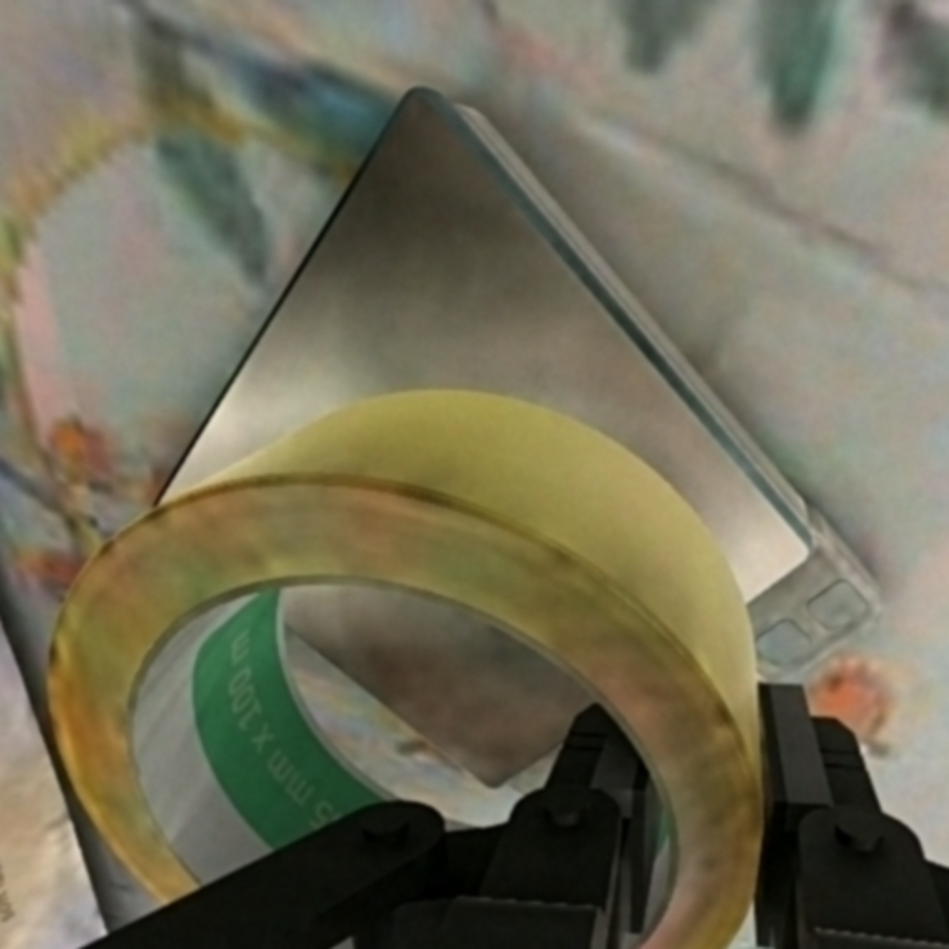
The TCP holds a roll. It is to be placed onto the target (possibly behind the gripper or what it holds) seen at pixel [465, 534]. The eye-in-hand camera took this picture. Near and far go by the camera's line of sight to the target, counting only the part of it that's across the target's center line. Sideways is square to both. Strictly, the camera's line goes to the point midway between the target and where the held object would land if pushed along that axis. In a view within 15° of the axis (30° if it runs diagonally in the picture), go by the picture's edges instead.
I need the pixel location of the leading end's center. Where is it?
(481, 678)
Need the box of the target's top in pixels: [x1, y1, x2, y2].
[142, 67, 824, 797]
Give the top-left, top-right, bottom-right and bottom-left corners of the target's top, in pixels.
(414, 67), (824, 554), (493, 797), (142, 515)
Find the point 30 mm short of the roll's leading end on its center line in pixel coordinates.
(427, 779)
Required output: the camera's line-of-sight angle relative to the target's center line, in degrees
27.9 deg
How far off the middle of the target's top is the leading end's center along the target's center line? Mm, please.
23.1 mm
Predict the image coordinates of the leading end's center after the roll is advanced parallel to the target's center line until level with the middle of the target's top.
(509, 619)
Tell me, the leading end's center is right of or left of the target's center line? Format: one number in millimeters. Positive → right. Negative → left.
16.4
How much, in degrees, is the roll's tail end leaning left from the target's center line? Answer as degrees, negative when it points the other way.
0.9
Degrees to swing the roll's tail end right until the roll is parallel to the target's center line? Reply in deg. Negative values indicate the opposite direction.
0.9
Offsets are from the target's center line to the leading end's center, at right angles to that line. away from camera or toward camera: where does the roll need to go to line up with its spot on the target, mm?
toward camera, 11.5 mm
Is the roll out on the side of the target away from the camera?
Yes
